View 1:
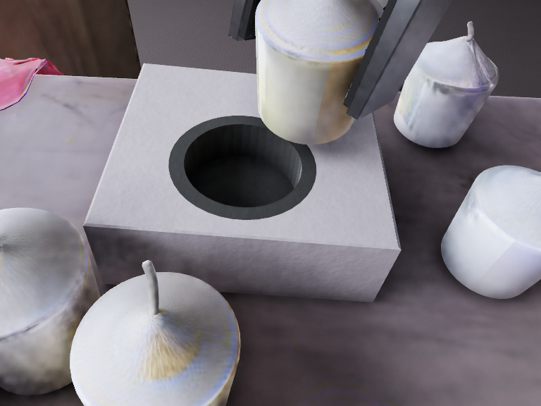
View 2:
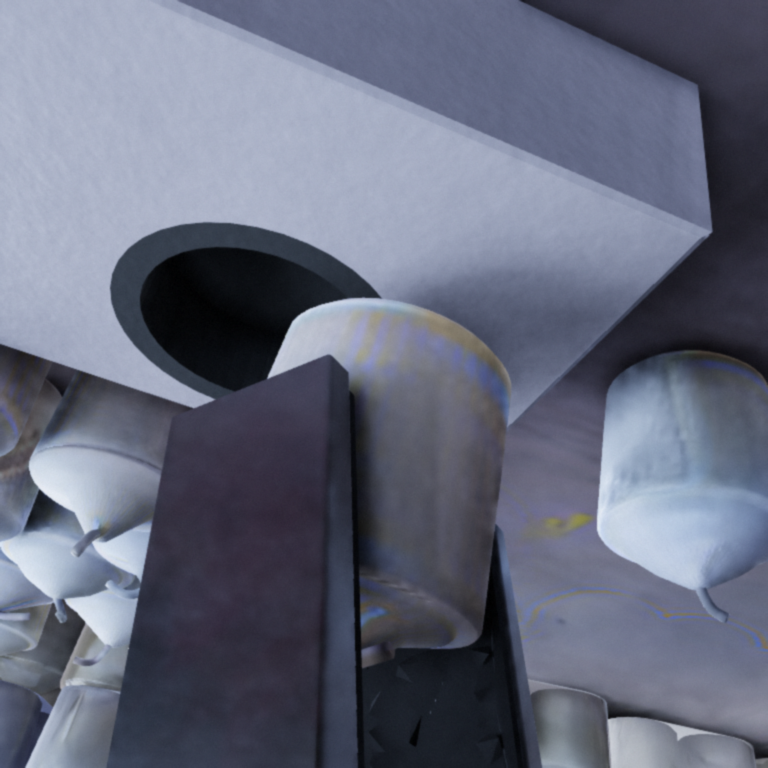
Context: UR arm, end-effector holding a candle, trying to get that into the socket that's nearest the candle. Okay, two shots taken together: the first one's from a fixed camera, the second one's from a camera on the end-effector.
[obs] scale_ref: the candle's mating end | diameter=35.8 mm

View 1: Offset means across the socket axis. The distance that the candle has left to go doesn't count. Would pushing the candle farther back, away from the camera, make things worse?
Yes
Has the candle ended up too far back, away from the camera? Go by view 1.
Yes
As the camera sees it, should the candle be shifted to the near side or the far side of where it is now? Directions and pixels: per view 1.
the near side
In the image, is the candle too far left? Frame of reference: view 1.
No
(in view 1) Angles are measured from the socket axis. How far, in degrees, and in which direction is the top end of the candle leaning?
2° to the left
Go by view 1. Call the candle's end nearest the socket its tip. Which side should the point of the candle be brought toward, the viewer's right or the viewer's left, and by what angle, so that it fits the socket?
The viewer's left, 2°
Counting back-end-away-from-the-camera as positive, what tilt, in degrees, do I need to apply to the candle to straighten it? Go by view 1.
9 degrees
